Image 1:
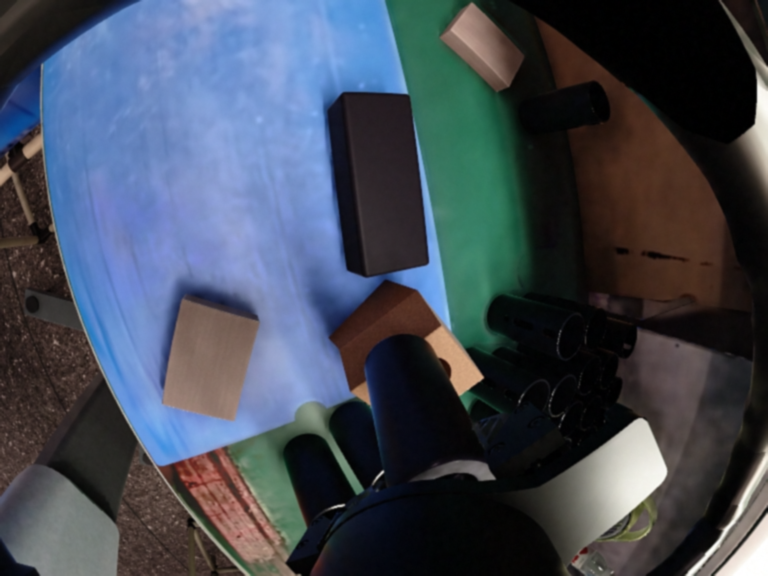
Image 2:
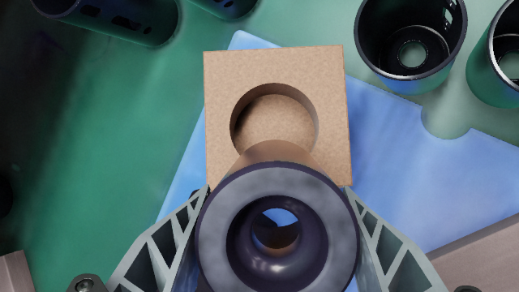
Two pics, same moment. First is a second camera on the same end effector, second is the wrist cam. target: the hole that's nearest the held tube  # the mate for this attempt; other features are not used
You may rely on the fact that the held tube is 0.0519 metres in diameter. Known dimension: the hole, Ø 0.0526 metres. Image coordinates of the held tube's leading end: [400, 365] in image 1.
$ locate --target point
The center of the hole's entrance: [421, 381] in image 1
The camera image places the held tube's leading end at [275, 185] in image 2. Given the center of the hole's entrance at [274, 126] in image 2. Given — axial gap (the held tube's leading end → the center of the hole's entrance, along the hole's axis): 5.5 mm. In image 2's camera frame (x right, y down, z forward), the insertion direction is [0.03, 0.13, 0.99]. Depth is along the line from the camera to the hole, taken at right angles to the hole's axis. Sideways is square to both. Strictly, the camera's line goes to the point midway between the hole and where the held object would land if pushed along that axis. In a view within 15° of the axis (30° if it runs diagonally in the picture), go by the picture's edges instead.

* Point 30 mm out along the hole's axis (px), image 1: [434, 409]
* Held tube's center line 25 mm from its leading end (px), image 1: [408, 386]
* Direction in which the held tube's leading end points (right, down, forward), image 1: [-0.15, -0.35, 0.92]
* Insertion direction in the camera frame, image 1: [-0.26, -0.49, 0.83]
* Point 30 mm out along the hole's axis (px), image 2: [274, 116]
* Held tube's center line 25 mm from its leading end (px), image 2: [275, 193]
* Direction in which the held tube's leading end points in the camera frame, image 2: [0.03, -0.08, 1.00]
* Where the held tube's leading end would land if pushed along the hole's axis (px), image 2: [275, 185]
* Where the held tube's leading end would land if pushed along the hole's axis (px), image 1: [398, 360]
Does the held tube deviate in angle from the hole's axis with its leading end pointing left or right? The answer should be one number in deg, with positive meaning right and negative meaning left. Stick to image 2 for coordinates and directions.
0
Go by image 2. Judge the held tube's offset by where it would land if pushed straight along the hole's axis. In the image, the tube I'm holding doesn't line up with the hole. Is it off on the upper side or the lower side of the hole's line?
lower
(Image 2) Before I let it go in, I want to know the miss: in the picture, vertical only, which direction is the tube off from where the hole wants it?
Down
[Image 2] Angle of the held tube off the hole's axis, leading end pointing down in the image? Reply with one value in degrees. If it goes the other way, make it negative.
-12
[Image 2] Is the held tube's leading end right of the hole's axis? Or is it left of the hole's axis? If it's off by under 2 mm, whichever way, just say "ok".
ok
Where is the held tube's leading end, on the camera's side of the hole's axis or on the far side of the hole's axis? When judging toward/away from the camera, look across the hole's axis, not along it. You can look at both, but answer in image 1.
Camera's side
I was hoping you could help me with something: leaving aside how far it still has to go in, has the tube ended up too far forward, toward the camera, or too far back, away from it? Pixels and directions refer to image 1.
forward
